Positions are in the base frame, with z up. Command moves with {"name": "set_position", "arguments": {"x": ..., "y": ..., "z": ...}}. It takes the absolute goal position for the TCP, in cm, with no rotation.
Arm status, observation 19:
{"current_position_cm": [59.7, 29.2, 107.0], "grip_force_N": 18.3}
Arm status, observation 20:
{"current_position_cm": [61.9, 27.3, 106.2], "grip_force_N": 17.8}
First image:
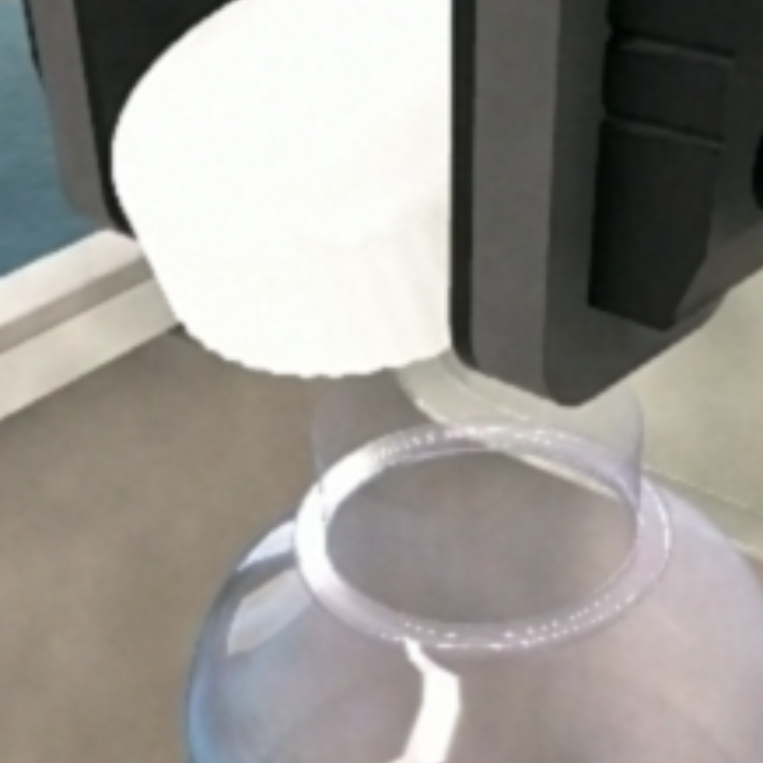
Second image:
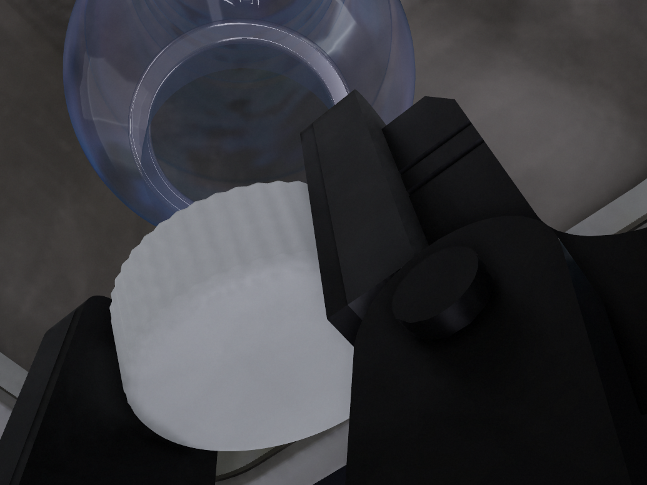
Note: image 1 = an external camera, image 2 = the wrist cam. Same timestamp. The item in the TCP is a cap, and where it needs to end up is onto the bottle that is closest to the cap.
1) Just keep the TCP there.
{"name": "set_position", "arguments": {"x": 61.9, "y": 27.3, "z": 106.2}}
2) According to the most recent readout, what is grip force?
17.8 N
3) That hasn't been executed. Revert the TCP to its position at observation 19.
{"name": "set_position", "arguments": {"x": 59.7, "y": 29.2, "z": 107.0}}
